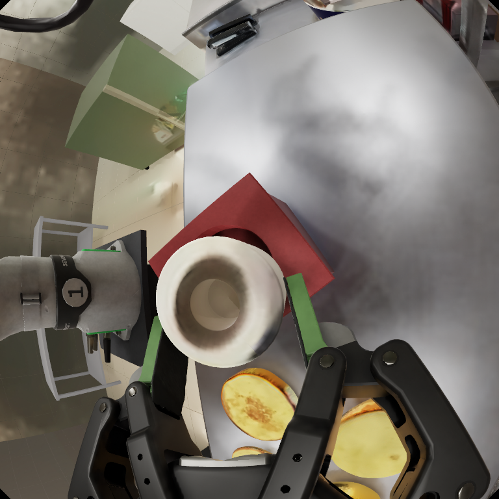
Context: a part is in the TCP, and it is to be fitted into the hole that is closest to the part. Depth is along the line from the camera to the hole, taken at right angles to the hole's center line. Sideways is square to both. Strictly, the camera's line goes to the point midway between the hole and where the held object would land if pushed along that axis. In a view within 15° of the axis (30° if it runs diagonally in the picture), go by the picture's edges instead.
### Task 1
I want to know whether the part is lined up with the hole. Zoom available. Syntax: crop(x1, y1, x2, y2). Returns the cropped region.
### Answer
crop(110, 130, 360, 380)
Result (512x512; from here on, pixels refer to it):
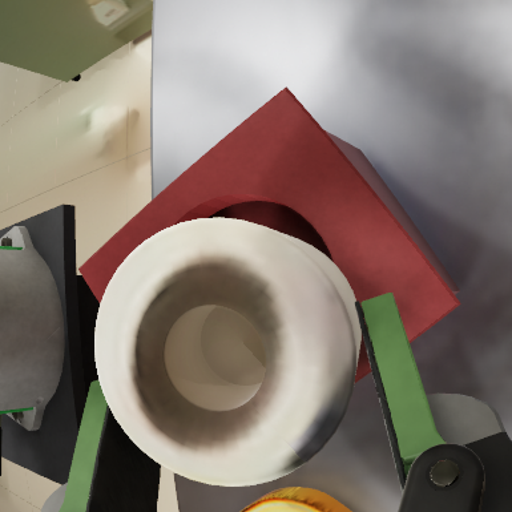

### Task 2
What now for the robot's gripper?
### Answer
Move the part 13 mm up in the image and 3 mm away from the camera. Then slide it straight in.

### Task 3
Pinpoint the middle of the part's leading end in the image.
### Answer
(263, 330)

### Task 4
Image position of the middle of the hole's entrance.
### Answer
(239, 293)

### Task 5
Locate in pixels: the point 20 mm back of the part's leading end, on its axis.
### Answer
(246, 340)

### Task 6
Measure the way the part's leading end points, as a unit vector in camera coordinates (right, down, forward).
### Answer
[0.18, 0.04, 0.98]

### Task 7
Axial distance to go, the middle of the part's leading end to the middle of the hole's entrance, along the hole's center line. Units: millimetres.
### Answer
4 mm

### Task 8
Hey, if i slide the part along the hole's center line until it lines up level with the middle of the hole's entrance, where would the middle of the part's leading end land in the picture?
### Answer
(266, 328)
